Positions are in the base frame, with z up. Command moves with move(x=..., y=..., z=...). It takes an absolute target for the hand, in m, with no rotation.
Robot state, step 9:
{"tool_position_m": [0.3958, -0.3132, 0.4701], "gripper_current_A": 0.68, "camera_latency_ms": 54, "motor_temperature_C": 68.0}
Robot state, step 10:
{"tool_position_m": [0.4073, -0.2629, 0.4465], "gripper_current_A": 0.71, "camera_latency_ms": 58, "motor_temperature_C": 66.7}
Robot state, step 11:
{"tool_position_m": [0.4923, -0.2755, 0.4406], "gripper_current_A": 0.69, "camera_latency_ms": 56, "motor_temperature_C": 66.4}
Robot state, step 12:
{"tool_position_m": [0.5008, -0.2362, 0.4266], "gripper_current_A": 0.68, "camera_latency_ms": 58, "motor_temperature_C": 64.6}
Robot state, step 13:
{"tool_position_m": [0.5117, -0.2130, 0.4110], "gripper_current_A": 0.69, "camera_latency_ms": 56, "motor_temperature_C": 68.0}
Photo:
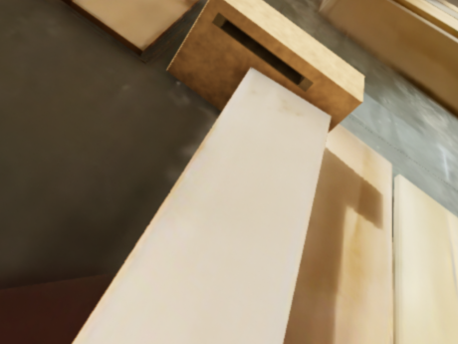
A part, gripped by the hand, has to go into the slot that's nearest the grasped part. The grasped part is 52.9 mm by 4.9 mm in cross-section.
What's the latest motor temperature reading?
68.0 C
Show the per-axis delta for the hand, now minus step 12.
[0.0109, 0.0232, -0.0156]
